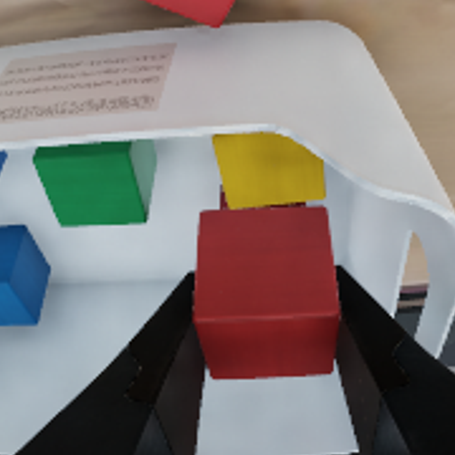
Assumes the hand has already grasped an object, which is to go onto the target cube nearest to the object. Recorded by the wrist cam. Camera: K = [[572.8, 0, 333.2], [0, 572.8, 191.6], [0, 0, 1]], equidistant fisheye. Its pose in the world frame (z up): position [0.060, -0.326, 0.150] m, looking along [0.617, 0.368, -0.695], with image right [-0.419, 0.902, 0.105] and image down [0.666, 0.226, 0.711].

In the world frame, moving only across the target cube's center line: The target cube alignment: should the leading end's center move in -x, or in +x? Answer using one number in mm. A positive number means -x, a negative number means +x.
1
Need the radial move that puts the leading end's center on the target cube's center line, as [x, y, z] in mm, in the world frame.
[-0.8, 2.3, 0.0]
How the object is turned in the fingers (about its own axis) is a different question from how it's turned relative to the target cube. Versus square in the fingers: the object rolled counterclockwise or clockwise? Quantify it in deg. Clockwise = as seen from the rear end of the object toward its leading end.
clockwise, 1°
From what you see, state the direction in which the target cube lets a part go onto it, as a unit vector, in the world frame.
[0.00, 0.00, -1.00]
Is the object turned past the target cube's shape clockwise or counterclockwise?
clockwise
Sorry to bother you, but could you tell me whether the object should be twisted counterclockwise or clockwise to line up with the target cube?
Counterclockwise
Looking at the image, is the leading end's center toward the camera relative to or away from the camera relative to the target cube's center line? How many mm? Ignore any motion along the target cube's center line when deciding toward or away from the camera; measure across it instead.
0 mm
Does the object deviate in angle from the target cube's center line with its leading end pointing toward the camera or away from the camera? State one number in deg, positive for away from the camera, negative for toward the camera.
-2
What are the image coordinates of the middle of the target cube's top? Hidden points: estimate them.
(271, 170)
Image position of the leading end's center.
(265, 245)
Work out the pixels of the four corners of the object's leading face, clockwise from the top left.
(198, 208), (327, 203), (322, 276), (212, 280)
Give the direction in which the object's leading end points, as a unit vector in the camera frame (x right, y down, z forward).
[-0.10, -0.73, 0.67]
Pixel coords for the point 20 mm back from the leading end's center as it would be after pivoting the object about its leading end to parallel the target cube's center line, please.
(267, 312)
